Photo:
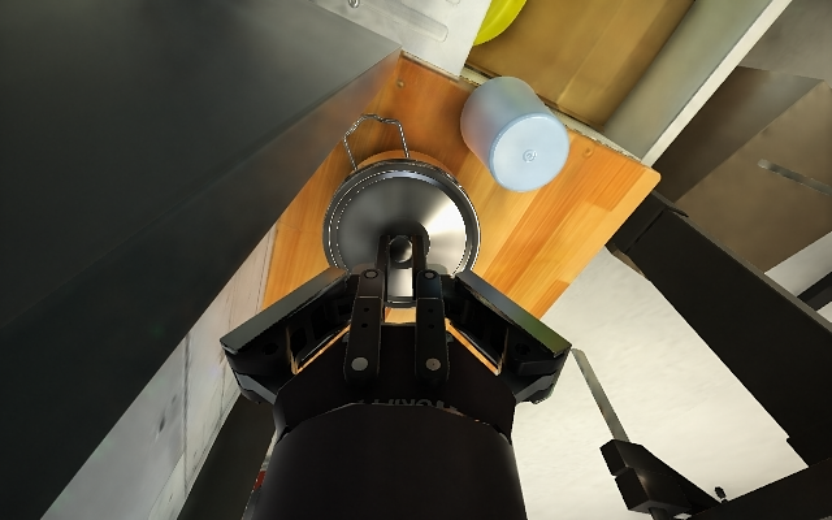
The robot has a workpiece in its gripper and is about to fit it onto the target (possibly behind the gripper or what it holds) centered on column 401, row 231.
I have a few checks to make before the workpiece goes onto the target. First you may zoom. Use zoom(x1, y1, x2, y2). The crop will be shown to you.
zoom(220, 10, 540, 330)
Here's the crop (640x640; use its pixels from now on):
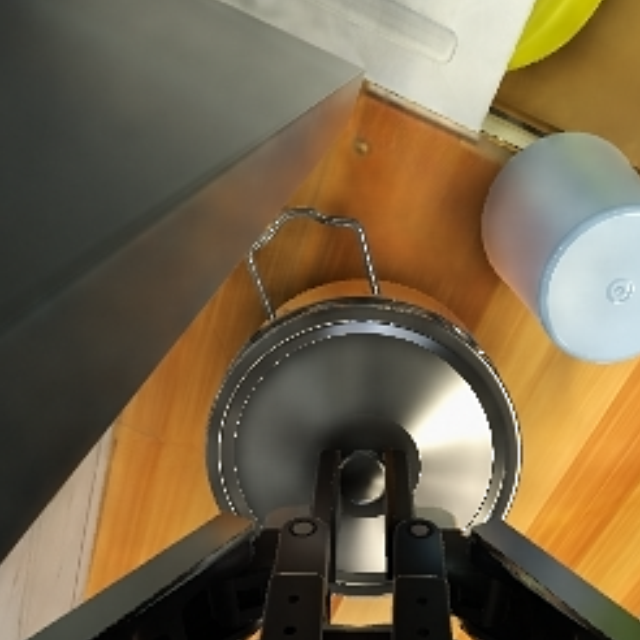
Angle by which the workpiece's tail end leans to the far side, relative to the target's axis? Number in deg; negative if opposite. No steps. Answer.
-10
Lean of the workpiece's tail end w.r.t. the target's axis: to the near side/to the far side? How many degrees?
near side, 10°
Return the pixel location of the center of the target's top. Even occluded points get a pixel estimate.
[363, 441]
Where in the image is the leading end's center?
[364, 462]
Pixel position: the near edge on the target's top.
[368, 295]
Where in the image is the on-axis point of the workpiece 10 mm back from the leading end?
[363, 475]
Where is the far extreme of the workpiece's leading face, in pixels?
[359, 592]
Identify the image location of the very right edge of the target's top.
[510, 447]
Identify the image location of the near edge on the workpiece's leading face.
[370, 303]
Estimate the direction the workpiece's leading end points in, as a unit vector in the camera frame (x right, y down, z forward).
[-0.01, -0.44, 0.90]
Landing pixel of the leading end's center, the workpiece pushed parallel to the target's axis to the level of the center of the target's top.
[365, 442]
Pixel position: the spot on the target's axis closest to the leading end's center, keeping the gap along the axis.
[363, 461]
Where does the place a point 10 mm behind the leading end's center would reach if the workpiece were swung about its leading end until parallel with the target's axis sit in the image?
[363, 480]
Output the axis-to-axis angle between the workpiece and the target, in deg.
10°
